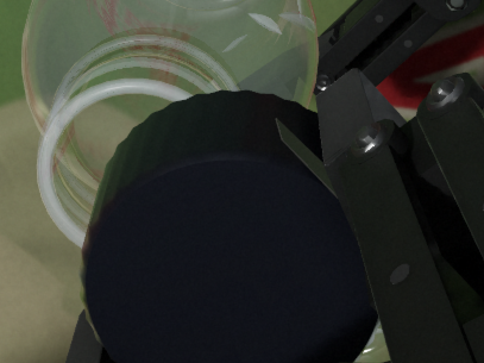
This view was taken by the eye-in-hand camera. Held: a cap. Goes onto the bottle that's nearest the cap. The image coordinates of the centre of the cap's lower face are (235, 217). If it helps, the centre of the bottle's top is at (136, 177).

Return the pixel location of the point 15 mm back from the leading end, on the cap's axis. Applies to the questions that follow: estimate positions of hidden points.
(234, 278)
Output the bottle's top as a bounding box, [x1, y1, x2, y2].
[37, 83, 235, 268]
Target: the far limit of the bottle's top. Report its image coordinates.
(120, 268)
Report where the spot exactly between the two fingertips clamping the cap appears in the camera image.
(247, 240)
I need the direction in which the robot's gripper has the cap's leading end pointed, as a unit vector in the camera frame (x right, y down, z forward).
[0.02, -0.34, 0.94]
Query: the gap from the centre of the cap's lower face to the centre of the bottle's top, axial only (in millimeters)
22.2 mm
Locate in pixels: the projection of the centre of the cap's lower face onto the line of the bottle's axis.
(117, 241)
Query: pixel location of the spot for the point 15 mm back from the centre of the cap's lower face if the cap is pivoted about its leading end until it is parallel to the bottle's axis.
(232, 269)
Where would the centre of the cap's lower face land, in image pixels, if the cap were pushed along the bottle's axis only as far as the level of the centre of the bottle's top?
(240, 155)
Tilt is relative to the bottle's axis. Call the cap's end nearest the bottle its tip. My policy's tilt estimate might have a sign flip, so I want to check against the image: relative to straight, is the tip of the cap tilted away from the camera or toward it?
The tip is tilted toward the camera.
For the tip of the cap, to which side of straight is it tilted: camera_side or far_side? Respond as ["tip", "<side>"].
["tip", "camera_side"]
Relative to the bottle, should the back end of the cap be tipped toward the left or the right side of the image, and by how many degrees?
Toward the left side, 1.7 degrees
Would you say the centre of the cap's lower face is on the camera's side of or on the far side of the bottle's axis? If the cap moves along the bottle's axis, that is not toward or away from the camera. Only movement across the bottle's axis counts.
Camera's side
